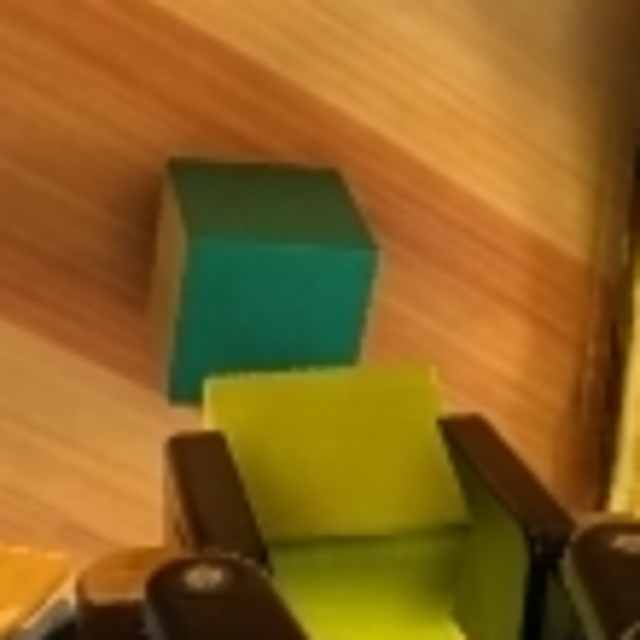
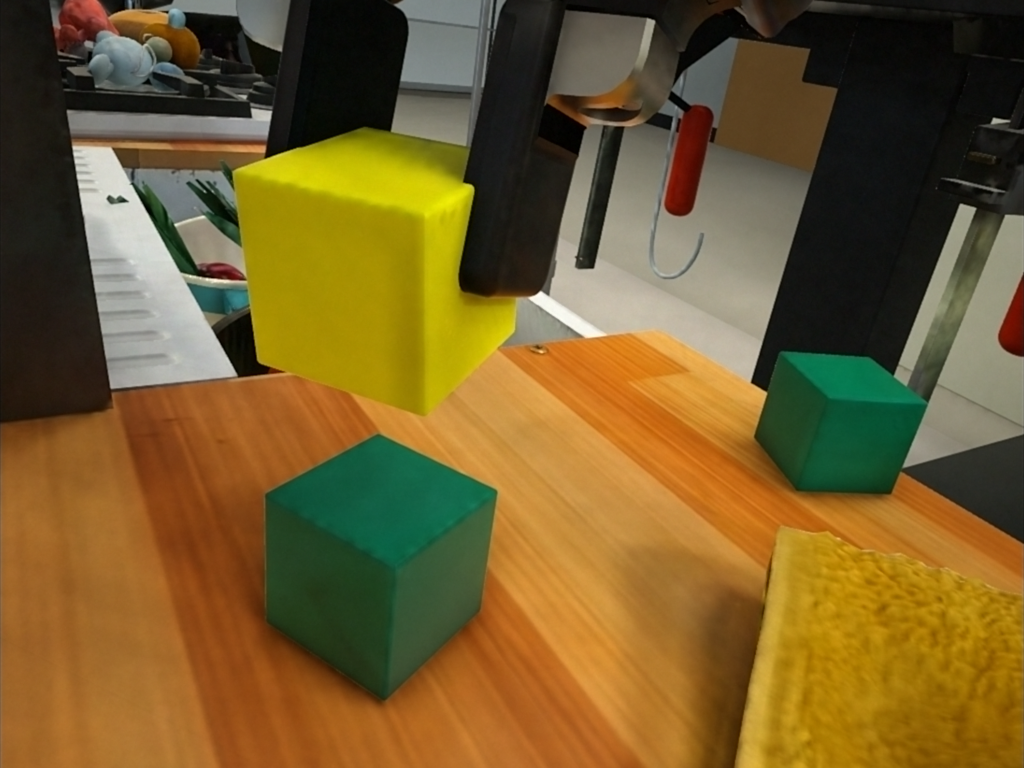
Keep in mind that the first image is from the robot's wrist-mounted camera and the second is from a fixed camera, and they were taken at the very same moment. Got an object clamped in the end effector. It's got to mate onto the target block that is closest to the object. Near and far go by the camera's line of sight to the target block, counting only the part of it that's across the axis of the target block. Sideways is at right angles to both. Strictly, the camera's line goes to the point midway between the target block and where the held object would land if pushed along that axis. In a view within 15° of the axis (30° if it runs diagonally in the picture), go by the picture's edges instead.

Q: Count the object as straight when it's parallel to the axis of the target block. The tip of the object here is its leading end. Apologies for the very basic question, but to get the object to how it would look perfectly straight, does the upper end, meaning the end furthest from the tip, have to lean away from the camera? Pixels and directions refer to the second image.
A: Yes
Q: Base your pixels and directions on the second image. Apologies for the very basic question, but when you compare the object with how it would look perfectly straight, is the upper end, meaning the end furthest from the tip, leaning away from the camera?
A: No
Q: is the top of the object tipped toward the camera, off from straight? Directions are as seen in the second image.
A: yes
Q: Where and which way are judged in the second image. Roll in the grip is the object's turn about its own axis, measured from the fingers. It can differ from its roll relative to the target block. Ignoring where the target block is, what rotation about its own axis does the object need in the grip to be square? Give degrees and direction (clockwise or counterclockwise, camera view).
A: 1.9° clockwise
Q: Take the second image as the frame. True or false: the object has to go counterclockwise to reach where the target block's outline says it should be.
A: False.
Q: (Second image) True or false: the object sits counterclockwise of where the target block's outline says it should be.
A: True.
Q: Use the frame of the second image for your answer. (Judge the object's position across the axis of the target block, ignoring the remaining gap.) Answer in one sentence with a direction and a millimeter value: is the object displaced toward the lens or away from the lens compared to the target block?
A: It is displaced 1.8 mm toward the lens.
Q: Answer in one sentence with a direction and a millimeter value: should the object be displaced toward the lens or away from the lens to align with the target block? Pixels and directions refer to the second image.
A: It should be displaced 1.8 mm away from the lens.
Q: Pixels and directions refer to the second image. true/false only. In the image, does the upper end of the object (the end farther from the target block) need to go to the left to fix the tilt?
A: false
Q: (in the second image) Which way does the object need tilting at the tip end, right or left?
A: Left
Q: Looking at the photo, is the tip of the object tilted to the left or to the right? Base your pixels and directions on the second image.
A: To the right.
